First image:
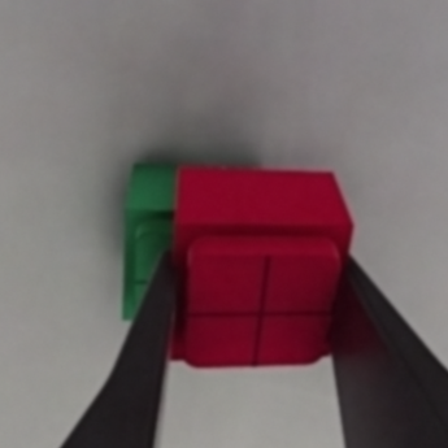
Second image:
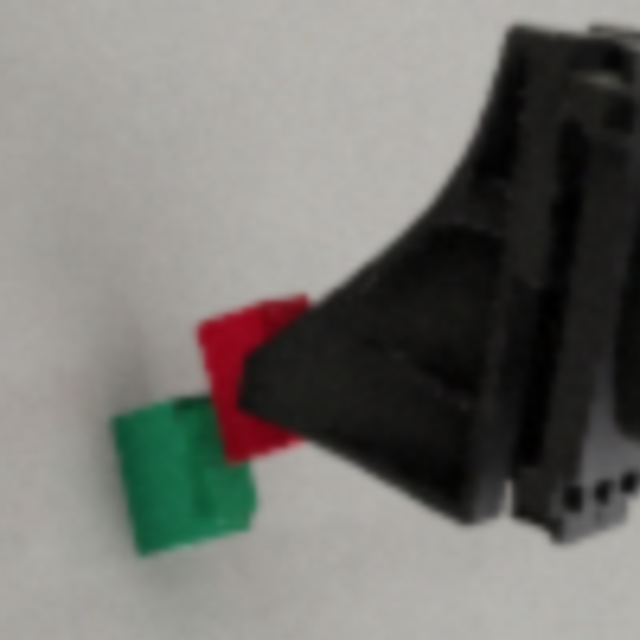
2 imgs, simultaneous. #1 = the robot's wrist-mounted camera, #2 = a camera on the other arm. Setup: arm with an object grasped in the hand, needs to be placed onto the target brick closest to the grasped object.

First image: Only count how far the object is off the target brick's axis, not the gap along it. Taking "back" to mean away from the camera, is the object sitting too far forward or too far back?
too far forward
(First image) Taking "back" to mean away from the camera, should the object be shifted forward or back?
back
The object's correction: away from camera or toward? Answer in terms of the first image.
Away from the camera.
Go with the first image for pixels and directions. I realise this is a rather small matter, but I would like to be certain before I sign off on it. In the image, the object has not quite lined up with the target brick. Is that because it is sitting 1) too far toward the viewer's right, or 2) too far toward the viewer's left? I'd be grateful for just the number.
1
